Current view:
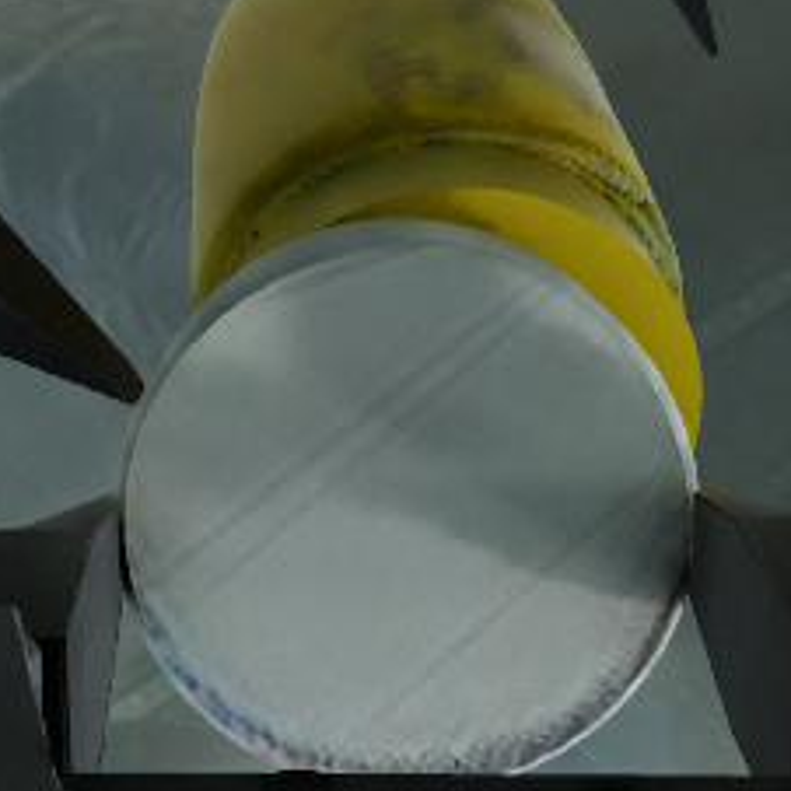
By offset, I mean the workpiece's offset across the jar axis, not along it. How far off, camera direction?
2.9 mm too far from the camera.
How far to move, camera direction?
2.9 mm toward the camera.
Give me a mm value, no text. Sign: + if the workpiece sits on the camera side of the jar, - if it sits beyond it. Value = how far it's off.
-2.9
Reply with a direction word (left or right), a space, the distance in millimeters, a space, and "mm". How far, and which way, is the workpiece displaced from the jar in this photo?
left 7.3 mm
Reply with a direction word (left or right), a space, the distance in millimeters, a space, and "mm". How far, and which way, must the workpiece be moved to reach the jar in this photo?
right 7.3 mm
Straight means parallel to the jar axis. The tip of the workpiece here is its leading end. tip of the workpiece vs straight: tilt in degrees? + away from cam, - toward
+13°
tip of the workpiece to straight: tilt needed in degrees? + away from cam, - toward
-13°
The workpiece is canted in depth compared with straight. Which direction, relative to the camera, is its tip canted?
Away from the camera
